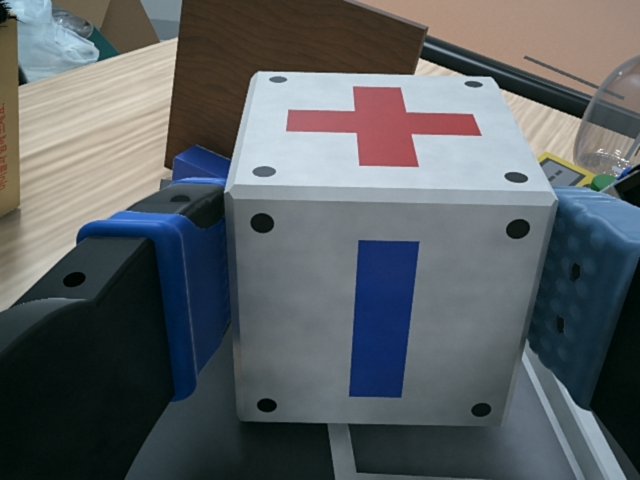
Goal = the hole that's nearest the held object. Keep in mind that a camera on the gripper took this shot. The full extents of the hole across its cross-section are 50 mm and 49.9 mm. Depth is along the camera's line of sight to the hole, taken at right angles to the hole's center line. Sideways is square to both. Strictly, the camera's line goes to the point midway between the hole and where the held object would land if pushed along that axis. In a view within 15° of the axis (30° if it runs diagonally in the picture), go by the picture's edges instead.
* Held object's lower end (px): [366, 339]
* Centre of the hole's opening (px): [453, 377]
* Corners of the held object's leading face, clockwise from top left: [257, 268], [464, 273], [507, 432], [236, 426]
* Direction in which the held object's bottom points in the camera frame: [-0.02, 0.84, 0.55]
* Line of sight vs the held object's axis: 49 deg
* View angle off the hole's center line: 50 deg
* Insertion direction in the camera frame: [-0.21, 0.81, 0.55]
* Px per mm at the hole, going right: 4.9
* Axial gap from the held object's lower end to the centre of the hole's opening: 5.0 mm
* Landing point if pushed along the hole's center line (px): [360, 357]
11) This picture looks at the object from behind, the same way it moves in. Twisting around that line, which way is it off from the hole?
Clockwise.
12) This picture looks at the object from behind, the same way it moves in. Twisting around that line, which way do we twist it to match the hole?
Counterclockwise.
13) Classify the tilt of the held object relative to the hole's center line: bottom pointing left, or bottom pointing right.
Right
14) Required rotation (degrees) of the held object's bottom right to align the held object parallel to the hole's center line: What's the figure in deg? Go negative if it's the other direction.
-11
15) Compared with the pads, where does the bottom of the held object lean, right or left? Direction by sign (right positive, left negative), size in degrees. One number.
0
